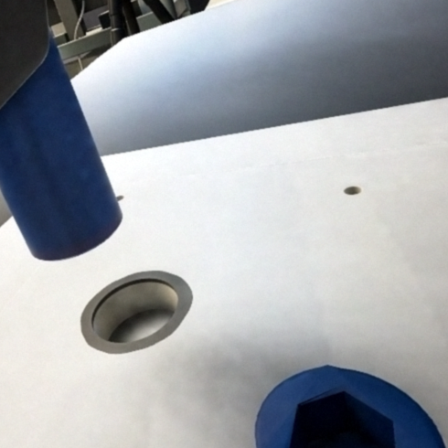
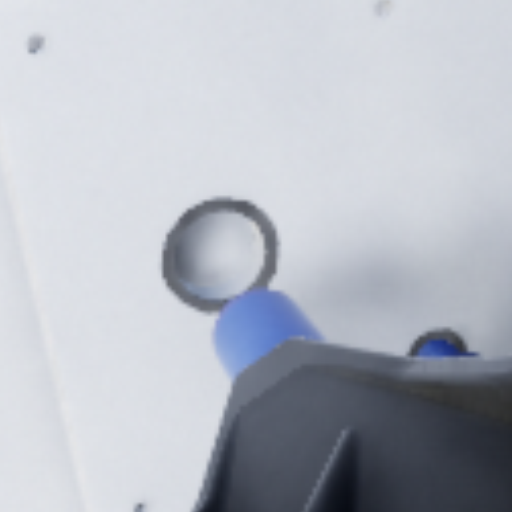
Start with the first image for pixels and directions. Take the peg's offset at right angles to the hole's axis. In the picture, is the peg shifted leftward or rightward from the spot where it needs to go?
It's shifted leftward.
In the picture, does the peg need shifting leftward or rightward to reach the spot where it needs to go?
It needs shifting rightward.
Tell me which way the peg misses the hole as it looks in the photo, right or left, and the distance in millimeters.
Left, 4.0 millimeters
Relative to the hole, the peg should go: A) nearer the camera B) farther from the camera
B
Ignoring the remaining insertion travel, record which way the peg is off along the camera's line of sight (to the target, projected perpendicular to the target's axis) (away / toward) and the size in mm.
Toward, 4.7 mm
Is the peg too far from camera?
No
